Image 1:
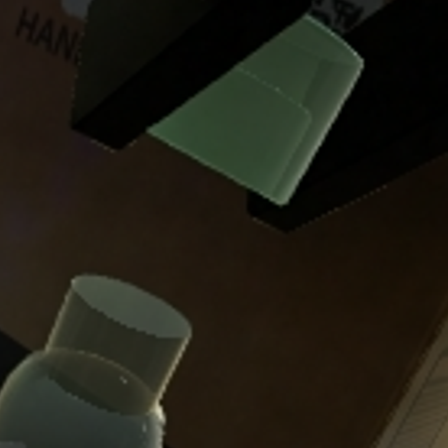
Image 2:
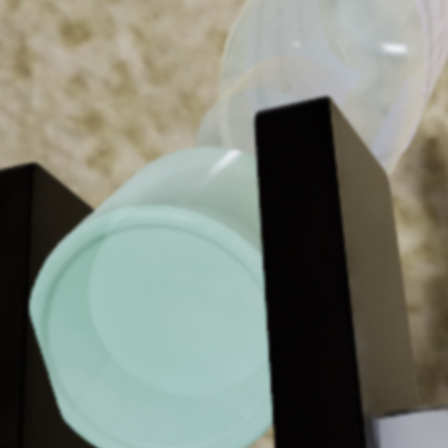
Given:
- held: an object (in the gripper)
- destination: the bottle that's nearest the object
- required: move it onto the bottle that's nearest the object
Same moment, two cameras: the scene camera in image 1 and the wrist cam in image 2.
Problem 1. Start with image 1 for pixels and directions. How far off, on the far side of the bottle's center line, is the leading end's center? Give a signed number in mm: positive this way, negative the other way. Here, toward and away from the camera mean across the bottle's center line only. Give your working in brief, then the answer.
Image 1: leading end at [205, 164], bottle at [132, 305]
Image 2: leading end at [215, 257], bottle at [266, 160]
Let g be the gap along the axis, d the offset away from image 1's camera, and s the offset to the right in image 1
s ≈ 1.3 mm
In image 1 it looks 21.5 mm out along the axis: 0.95 g + 0.3 d = 21.5
In image 2 it looks 11.4 mm out along the axis: 0.48 g - 0.82 d - 0.32 s = 11.4
Solving: g = 22.9 mm, d = -1.0 mm
=> -1.0
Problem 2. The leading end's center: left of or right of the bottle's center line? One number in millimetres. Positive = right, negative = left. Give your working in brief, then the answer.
Leading end at [205, 164], bottle at [132, 305]
Gap along the axis ≈ 22.9 mm
Pushed straight on, it lands at [140, 311]
Its miss has a component of 8.8 px right
Scale that way ≈ 6.86 px/mm
Offset = 8.8 / 6.86 = 1.3 mm
=> 1.3
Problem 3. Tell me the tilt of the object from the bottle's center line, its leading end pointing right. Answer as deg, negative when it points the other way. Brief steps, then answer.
Leading end at [205, 164]
10 mm back along its center line: [241, 95]
If it were straight, that would be at [237, 92]
The difference has a component of 4.7 px right
At about 7.58 px/mm, that's 4.7 / 7.58 = 0.6 mm
Its tail end leans asin(0.6 / 10) = 3° that way, so its leading end points left
=> -3
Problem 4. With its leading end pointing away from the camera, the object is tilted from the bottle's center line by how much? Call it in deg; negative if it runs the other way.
-8
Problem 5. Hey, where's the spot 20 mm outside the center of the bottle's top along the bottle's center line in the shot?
[189, 178]
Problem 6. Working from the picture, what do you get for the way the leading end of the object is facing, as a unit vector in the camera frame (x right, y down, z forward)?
[-0.47, 0.85, 0.26]
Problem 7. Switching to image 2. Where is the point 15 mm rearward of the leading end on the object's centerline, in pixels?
[176, 316]
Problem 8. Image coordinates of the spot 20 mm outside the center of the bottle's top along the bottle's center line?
[214, 232]
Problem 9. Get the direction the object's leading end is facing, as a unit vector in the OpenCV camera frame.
[0.13, -0.16, 0.98]
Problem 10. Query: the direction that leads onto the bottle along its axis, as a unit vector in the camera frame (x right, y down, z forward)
[0.22, -0.27, 0.94]
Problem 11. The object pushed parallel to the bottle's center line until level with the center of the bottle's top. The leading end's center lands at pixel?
[275, 170]
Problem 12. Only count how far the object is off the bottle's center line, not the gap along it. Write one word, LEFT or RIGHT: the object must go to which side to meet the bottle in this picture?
LEFT
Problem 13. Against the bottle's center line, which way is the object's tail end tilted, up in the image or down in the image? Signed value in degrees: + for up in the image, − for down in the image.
7
